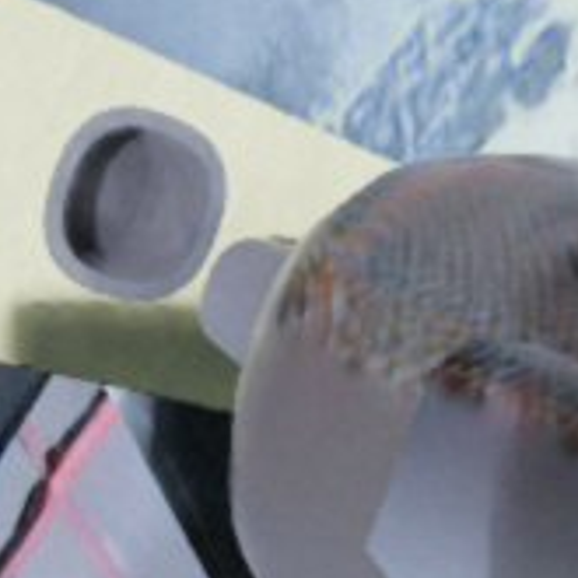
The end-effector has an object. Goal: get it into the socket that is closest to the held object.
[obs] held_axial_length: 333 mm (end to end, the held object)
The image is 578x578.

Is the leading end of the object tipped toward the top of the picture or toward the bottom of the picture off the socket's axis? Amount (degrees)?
1° up
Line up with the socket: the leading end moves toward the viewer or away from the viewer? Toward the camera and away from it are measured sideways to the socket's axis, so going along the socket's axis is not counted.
toward
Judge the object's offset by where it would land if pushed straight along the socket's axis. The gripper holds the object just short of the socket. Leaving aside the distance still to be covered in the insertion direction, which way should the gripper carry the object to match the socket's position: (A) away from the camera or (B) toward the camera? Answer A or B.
B
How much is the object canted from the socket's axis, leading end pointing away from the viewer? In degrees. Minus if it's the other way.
-1
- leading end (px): [253, 296]
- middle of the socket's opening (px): [139, 206]
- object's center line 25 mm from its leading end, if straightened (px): [369, 354]
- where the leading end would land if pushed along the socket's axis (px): [187, 263]
